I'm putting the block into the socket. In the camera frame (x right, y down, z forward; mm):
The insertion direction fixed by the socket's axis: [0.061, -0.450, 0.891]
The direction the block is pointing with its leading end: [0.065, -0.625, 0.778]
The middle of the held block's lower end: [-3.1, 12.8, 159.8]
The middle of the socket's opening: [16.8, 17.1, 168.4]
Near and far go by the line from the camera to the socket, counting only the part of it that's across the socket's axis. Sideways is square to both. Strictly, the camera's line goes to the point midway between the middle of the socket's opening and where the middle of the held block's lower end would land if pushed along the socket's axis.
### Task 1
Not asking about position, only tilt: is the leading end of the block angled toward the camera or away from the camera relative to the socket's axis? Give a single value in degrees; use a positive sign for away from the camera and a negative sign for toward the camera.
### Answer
-12
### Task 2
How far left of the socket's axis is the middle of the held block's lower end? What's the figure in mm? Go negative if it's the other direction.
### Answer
19.7
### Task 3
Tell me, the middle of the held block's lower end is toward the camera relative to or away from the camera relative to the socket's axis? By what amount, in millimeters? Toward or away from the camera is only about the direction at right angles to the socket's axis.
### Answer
toward, 7.3 mm
